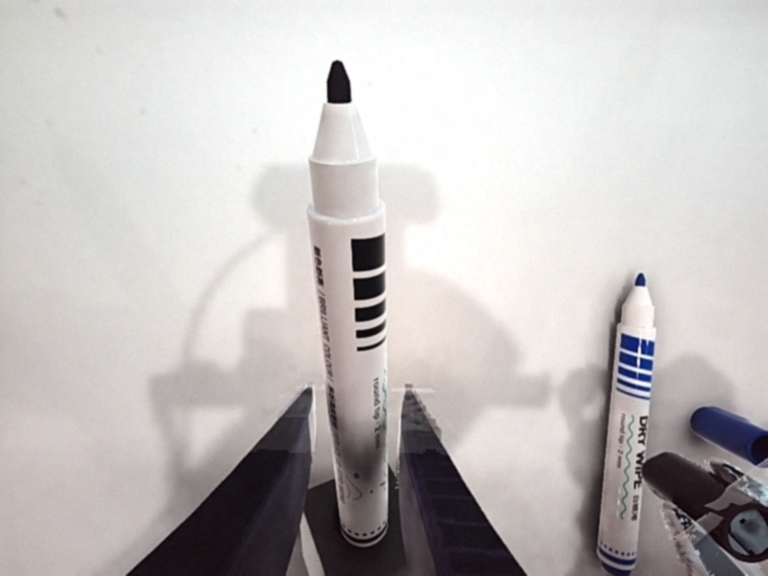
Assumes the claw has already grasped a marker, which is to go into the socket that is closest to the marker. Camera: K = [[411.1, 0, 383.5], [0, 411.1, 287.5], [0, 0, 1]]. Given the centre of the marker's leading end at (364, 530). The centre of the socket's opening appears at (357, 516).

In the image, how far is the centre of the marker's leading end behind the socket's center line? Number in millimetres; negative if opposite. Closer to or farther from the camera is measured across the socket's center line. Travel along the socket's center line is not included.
-5
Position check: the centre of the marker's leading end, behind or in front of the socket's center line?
in front
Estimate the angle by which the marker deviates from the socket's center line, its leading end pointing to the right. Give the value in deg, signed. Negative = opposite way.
3
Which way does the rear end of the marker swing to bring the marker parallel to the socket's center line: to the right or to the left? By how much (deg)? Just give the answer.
right, 3°
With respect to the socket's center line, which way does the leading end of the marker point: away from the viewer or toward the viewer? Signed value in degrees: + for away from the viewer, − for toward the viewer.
1
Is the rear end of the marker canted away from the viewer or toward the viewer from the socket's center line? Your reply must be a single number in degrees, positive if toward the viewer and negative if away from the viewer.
1
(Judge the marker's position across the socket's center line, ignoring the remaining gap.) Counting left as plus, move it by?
3 mm
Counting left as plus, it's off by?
-3 mm
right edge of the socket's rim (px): (381, 516)
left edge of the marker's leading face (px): (345, 530)
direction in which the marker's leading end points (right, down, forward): [0.01, 0.85, 0.53]
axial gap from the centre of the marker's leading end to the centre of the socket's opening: 1 mm
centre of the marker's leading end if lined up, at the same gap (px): (357, 514)
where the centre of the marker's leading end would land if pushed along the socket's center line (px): (364, 532)
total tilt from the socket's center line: 4°
